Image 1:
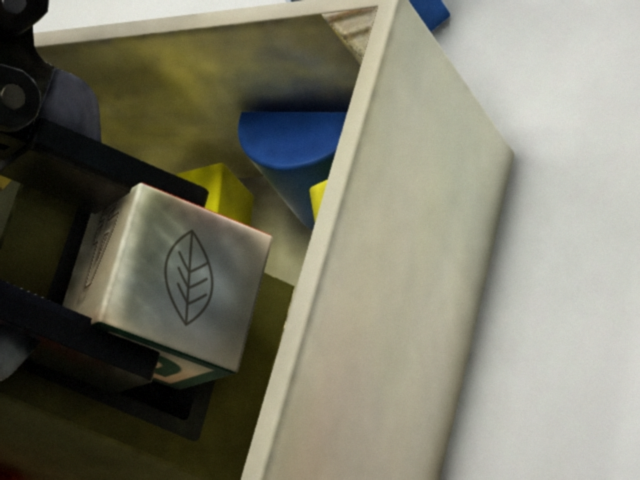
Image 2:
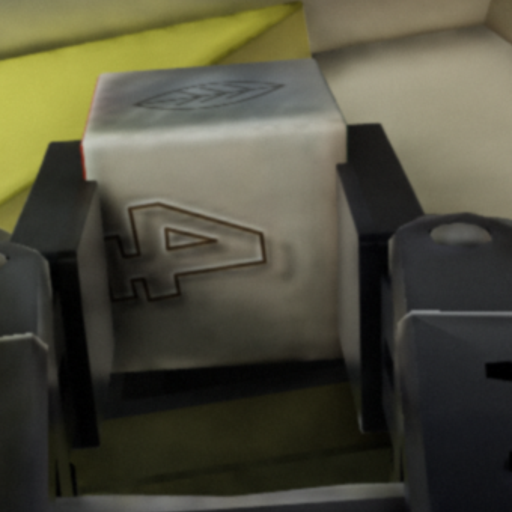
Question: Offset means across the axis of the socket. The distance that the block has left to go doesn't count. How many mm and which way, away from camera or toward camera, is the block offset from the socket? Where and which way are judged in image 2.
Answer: 2 mm toward the camera.
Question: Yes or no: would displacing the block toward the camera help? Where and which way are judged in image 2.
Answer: No
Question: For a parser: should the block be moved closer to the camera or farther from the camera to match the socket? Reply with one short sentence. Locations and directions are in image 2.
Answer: It should be moved farther from the camera.
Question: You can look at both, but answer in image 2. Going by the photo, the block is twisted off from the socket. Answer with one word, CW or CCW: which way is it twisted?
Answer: CCW
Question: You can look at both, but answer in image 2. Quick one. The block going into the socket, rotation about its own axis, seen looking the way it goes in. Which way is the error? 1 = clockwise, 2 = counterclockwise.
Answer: 2
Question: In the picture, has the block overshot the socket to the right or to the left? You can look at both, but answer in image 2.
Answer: It has overshot to the left.
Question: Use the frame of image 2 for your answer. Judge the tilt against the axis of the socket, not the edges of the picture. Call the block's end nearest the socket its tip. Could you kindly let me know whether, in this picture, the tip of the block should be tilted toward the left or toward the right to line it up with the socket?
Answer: The tip should be tilted toward the right.
